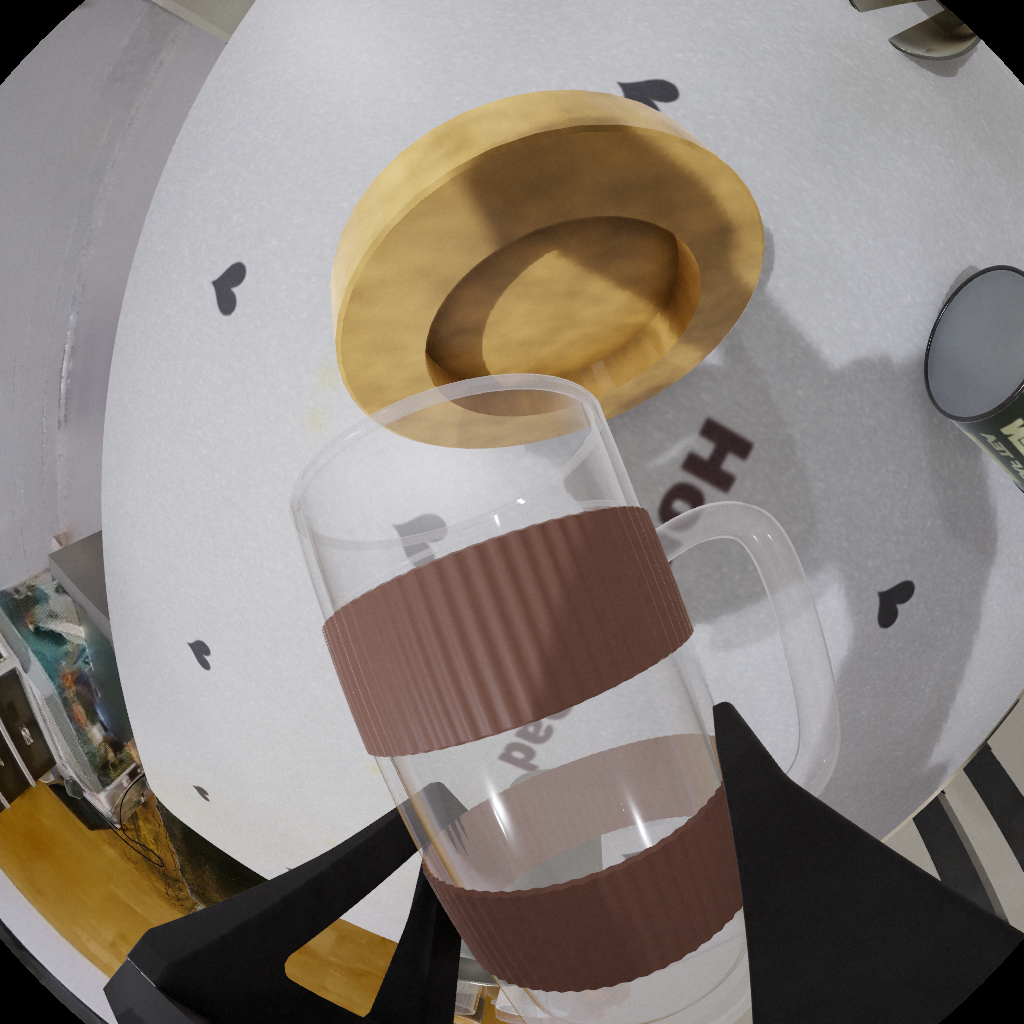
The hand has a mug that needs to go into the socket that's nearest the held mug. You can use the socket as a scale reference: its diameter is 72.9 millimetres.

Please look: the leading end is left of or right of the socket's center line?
Left

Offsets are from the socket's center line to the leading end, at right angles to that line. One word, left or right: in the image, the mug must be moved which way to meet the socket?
right

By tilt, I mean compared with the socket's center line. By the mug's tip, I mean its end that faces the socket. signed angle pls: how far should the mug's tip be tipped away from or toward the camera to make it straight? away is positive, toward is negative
+2°

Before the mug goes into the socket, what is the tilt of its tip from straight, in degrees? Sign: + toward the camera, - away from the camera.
+2°

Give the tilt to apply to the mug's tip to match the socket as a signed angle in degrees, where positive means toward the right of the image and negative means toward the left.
+4°
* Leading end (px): (450, 476)
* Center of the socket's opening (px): (571, 335)
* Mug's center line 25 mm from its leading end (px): (488, 582)
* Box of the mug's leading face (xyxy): [287, 370, 599, 543]
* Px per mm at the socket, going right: 3.9
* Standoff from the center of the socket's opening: 26.6 mm
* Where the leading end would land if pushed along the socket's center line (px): (425, 382)
